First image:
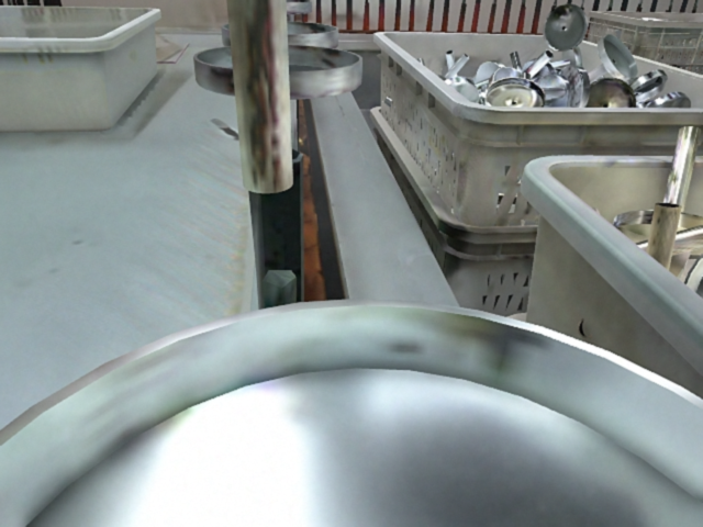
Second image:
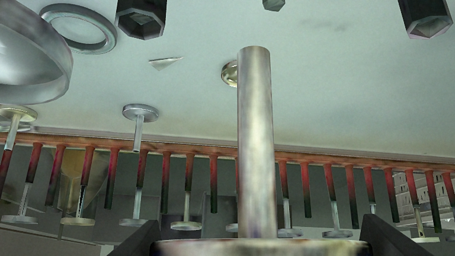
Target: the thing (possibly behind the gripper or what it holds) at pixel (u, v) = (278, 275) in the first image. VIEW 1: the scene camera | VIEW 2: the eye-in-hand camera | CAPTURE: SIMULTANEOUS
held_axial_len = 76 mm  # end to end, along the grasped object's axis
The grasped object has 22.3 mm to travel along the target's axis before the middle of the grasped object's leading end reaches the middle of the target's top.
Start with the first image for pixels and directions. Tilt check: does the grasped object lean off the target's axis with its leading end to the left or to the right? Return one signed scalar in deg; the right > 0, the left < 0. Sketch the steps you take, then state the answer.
Leading end at (268, 183)
30 mm back along its center line: (260, 56)
If it were straight, that would be at (261, 56)
The difference has a component of 1.6 px to the left
At about 4.57 px/mm, that's 1.6 / 4.57 = 0.4 mm
Its tail end leans asin(0.4 / 30) = 1° that way, so its leading end points to the right
=> 1
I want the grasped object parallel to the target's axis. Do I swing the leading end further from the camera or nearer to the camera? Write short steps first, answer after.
If it were straight, the grasped object would be seen about 69° from end-on
It's seen about 68° from end-on
Its tail end leans 69 - 68 = 1° nearer to the camera, so its leading end points further from the camera
=> nearer
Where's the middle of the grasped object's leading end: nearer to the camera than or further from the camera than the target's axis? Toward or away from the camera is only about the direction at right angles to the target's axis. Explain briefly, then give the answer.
The first image: leading end at (268, 183), target at (278, 275)
The second image: leading end at (253, 55), target at (273, 5)
Let g be the gap along the axis, d the offset away from the first image's camera, and s the offset to the right in the first image
s ≈ -1.6 mm
In the first image it looks 23.2 mm out along the axis: 0.86 g + 0.51 d = 23.2
In the second image it looks -7.9 mm across the axis (right is positive): -0.97 d + 0.24 s = -7.9
Solving: g = 22.4 mm, d = 7.7 mm
=> further
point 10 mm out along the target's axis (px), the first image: (277, 241)
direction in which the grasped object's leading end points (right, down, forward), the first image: [-0.02, 0.86, 0.52]
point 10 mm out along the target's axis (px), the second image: (274, 26)
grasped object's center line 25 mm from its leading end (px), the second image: (254, 117)
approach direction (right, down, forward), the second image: [0.03, -0.93, 0.36]
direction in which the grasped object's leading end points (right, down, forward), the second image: [0.00, -0.94, 0.34]
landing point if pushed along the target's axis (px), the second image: (253, 6)
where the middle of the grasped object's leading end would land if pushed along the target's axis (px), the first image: (272, 261)
